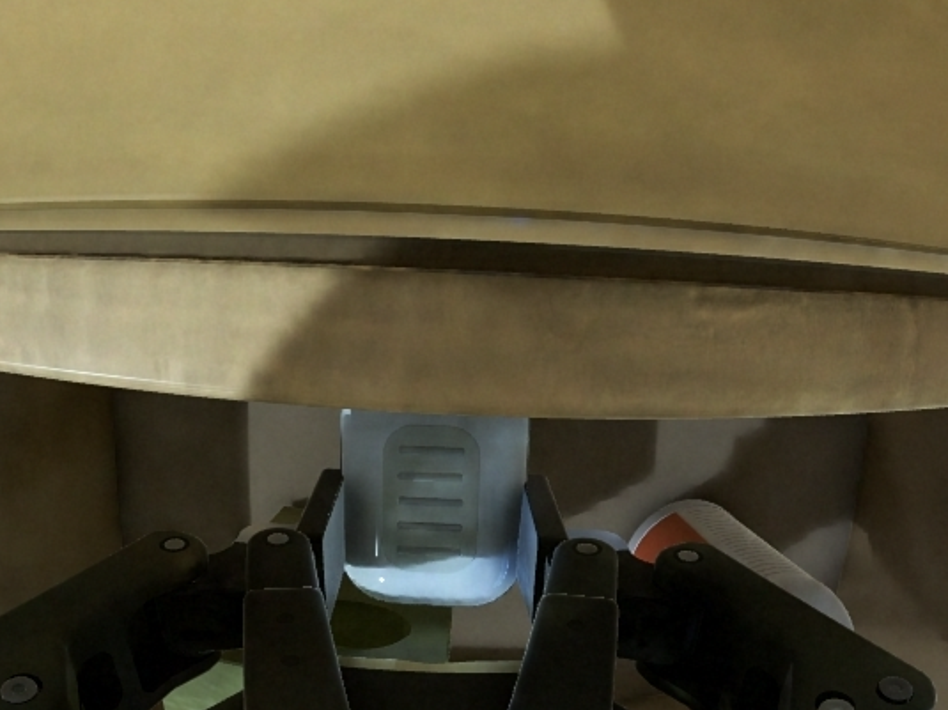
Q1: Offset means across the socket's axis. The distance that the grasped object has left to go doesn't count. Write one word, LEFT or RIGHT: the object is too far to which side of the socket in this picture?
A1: RIGHT
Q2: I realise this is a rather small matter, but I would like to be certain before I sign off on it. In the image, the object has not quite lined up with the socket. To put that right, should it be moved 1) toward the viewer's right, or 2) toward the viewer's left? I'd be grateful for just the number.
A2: 2
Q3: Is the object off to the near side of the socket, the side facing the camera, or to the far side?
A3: far
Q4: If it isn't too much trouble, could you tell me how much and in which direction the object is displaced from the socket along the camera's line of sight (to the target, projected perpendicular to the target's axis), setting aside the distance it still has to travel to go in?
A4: 4.2 mm away from the camera
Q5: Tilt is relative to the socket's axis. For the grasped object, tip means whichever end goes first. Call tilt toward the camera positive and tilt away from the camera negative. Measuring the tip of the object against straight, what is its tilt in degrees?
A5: +4°
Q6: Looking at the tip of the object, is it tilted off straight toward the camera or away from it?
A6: Toward
